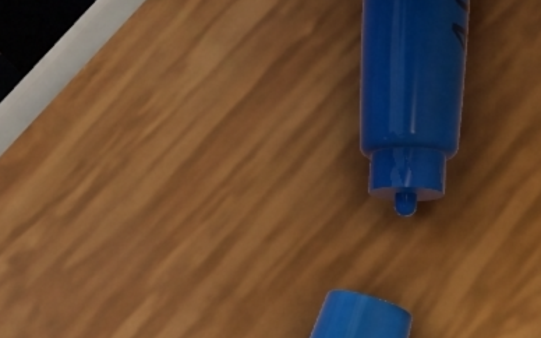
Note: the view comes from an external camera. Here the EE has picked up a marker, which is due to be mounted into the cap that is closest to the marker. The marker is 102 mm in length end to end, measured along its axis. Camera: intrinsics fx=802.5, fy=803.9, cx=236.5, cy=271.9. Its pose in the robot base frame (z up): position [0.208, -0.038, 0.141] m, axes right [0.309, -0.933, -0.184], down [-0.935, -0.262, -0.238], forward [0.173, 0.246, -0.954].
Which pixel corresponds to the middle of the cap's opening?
(370, 304)
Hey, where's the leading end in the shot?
(405, 216)
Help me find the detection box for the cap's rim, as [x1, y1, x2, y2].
[332, 290, 408, 317]
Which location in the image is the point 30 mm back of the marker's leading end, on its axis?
(413, 40)
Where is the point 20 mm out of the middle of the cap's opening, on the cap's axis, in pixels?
(403, 192)
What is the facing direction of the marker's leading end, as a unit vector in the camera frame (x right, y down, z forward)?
[-0.07, 0.99, -0.09]
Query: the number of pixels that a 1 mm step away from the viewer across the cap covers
1.1
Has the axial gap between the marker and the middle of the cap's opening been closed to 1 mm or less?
no
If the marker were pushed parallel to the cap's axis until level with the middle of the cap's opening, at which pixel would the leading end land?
(379, 304)
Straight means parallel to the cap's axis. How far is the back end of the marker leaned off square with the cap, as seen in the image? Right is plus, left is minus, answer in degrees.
-13.3°
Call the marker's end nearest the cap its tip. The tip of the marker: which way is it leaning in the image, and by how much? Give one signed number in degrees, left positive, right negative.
-13.3°
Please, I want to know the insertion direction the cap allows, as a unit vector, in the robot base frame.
[-1.00, 0.00, 0.00]
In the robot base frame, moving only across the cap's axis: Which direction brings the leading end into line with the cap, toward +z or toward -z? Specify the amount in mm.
-z, 1.7 mm
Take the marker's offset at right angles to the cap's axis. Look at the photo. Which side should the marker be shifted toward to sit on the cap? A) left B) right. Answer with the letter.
A
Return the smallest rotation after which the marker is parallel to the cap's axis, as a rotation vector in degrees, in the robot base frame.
[0, 8, -13]
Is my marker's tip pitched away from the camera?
Yes.
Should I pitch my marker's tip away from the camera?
No.
